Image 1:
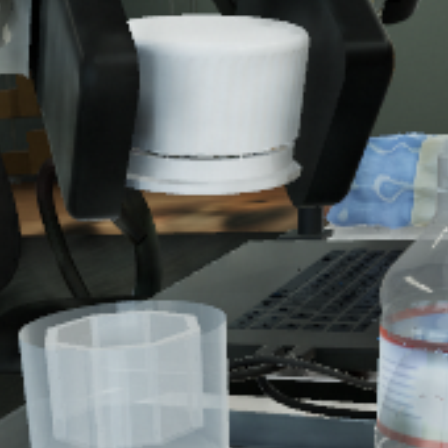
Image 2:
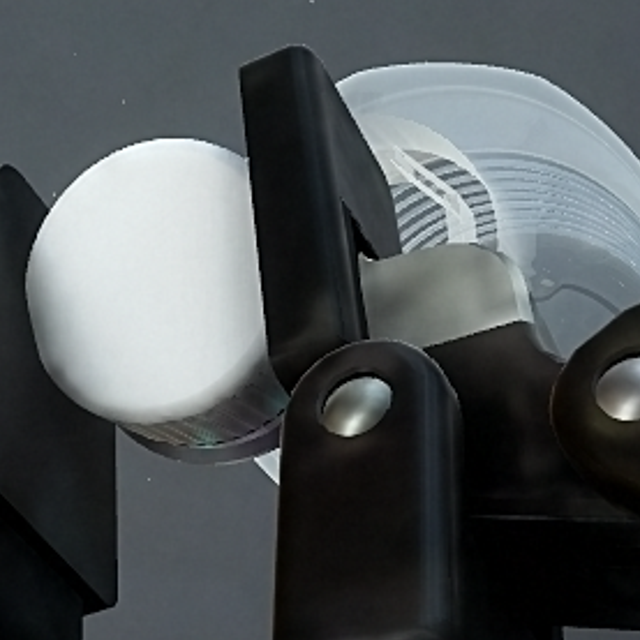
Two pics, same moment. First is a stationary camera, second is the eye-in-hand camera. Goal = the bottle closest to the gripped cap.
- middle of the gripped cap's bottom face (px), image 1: [194, 169]
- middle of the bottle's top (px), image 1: [121, 329]
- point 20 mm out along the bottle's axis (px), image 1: [111, 167]
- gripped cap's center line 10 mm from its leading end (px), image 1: [200, 86]
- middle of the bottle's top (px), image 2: [363, 245]
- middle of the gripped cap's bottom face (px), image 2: [221, 320]
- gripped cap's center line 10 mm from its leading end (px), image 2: [180, 294]
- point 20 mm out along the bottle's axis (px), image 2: [321, 212]
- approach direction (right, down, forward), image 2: [0.30, 0.12, 0.95]
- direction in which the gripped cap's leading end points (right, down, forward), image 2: [0.39, 0.25, 0.89]
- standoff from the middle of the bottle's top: 17.8 mm
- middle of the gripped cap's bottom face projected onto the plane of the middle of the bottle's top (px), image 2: [267, 340]
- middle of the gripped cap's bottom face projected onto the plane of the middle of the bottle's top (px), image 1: [198, 307]
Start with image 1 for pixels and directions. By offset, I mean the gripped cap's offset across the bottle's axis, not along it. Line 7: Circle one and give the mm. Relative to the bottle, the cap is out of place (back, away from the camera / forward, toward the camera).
Back, away from the camera, 9.0 mm
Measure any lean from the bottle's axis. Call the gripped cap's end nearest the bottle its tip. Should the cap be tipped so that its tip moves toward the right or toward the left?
Its tip should move toward the right.
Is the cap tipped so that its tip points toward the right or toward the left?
Its tip points toward the left.
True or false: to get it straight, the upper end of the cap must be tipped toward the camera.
False
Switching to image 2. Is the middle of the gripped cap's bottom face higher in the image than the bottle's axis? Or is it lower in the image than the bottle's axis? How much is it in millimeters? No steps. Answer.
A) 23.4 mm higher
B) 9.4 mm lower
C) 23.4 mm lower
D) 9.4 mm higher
B
